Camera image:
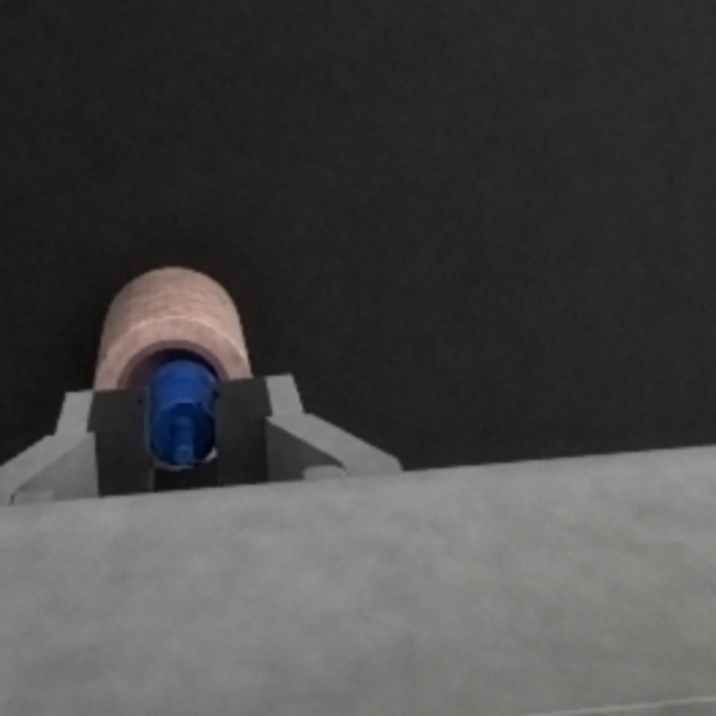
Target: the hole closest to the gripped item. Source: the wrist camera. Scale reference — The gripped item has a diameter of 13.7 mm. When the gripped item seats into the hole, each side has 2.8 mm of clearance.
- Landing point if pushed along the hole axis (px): (181, 384)
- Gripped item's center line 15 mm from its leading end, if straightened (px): (184, 433)
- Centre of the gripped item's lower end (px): (182, 393)

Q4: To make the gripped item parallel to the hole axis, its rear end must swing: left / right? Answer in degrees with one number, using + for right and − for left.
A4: 1
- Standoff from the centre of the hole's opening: 4 mm

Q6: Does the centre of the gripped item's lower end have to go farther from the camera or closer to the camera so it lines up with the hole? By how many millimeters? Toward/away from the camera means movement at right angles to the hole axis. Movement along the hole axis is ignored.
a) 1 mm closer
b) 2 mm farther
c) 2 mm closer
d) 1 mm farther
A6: b

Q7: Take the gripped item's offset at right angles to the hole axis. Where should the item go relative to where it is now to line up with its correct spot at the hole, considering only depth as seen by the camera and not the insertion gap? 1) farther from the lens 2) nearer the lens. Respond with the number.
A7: 1
